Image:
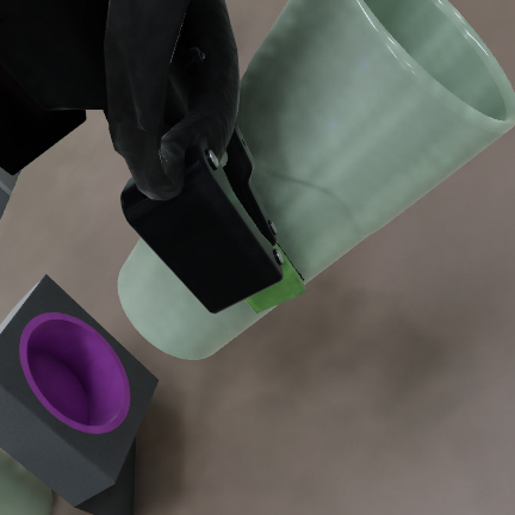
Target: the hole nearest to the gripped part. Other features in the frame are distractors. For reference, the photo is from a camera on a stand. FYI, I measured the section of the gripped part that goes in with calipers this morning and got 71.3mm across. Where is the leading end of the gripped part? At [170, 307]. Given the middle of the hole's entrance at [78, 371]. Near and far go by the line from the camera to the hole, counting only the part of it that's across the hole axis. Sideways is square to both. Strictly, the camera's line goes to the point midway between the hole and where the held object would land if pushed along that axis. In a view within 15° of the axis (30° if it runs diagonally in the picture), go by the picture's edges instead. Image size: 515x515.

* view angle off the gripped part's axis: 52.2°
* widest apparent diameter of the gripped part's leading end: 125 px
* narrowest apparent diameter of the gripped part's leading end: 78 px
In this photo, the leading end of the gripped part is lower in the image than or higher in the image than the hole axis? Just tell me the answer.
lower
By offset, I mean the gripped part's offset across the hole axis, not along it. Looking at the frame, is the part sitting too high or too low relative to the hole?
Too low
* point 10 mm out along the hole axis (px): [87, 363]
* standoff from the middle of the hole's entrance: 74.7 mm
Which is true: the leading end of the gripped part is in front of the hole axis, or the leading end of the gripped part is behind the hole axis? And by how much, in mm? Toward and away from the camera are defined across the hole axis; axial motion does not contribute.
behind, 4.6 mm
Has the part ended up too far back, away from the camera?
Yes
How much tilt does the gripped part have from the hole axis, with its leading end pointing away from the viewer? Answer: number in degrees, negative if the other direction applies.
6.7
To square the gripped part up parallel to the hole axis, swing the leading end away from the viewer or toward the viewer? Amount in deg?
toward, 6.7°
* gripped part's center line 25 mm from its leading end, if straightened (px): [204, 280]
